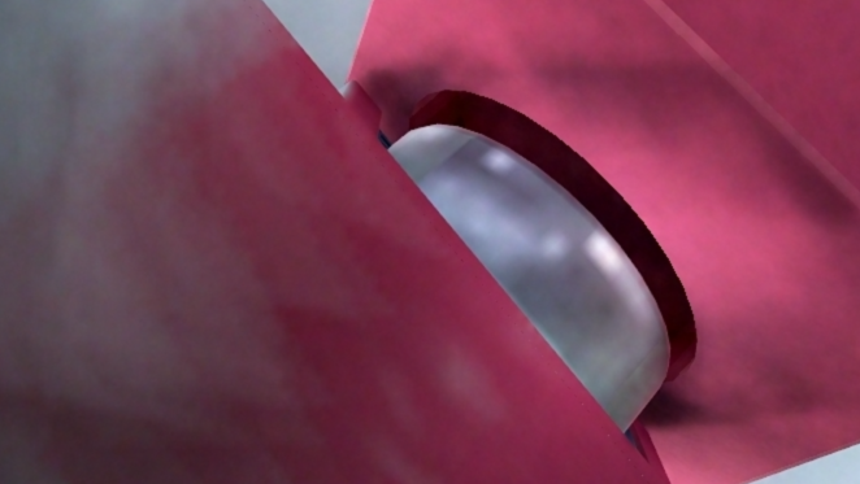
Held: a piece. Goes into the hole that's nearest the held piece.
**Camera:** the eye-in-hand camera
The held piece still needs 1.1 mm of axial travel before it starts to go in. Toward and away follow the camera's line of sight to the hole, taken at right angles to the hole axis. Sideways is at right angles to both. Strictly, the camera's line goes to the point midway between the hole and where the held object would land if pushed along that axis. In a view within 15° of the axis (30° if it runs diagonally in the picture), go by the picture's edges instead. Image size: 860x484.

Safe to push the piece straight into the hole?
No. Shift the piece 3.0 mm toward the viewer. Then guide it straight in.
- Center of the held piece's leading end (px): [534, 257]
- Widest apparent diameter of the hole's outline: 381 px
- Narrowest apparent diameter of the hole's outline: 155 px
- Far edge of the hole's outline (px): [496, 290]
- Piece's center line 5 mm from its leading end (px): [508, 283]
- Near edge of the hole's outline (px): [607, 180]
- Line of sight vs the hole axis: 66°
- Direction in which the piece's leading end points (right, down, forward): [0.65, -0.63, 0.42]
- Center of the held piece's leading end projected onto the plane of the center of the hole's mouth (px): [540, 251]
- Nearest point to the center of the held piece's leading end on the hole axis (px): [538, 248]
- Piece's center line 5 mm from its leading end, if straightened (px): [507, 283]
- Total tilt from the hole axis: 1°
